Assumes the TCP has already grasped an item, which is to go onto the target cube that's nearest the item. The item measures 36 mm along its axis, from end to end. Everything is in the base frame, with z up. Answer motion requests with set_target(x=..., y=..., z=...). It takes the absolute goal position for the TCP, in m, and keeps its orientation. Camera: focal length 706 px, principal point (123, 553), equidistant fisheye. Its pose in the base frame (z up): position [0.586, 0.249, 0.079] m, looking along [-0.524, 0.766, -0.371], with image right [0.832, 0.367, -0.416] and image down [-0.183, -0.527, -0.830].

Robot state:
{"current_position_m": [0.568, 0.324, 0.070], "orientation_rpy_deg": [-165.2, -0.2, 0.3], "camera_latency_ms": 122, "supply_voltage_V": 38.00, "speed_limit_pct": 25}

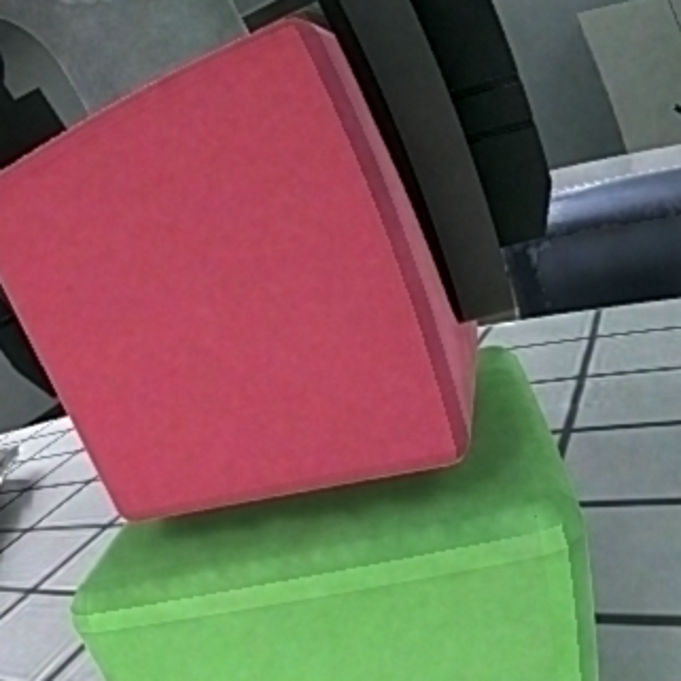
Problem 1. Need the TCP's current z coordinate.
0.070
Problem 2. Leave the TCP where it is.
set_target(x=0.568, y=0.324, z=0.070)
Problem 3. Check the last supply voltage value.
38.00 V
